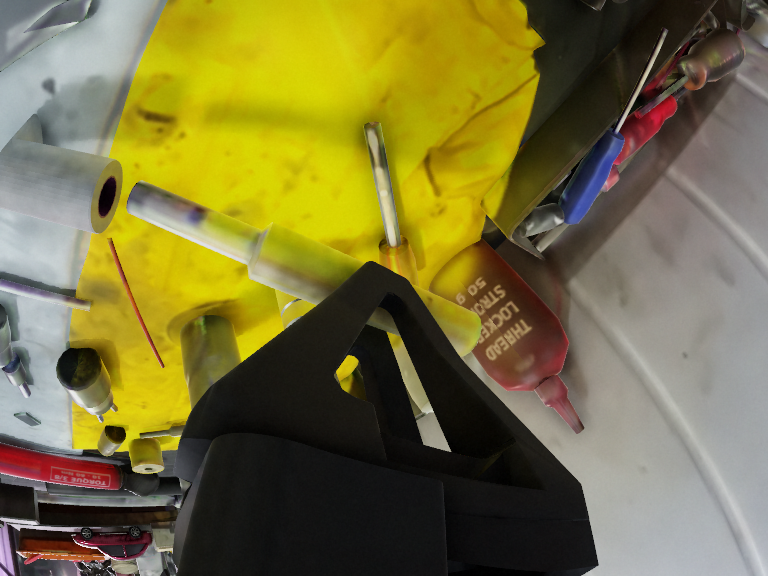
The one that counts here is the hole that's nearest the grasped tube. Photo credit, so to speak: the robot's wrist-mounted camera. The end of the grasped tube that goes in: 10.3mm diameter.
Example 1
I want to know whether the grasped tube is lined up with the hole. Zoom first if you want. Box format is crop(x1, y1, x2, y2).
crop(30, 70, 250, 290)
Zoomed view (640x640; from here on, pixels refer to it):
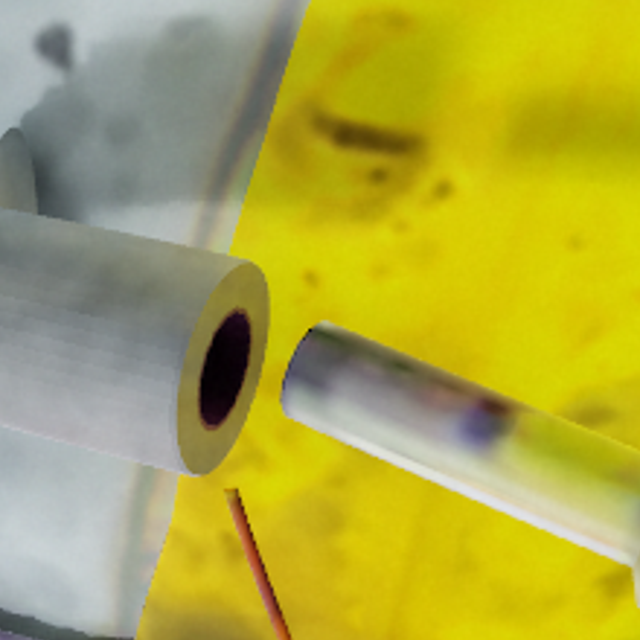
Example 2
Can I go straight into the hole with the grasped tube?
Not yet. Tilt the grasped tube's tail end 8° toward the top of the picture, pivoting on its leading end. Shift the grasped tube 2.0 mm toward the bottom of the picture and 2.3 mm toward the viewer. Then push it straight in.
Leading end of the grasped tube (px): [302, 366]
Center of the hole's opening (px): [225, 369]
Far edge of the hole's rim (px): [245, 373]
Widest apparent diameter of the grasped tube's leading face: 104 px
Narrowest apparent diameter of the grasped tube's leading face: 31 px
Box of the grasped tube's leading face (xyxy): [277, 318, 326, 414]
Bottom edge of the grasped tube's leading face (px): [282, 414]
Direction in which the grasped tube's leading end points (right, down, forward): [-0.84, -0.36, -0.40]
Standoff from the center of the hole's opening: 7.4 mm
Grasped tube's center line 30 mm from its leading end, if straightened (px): [582, 437]
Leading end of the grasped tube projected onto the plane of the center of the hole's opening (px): [239, 350]
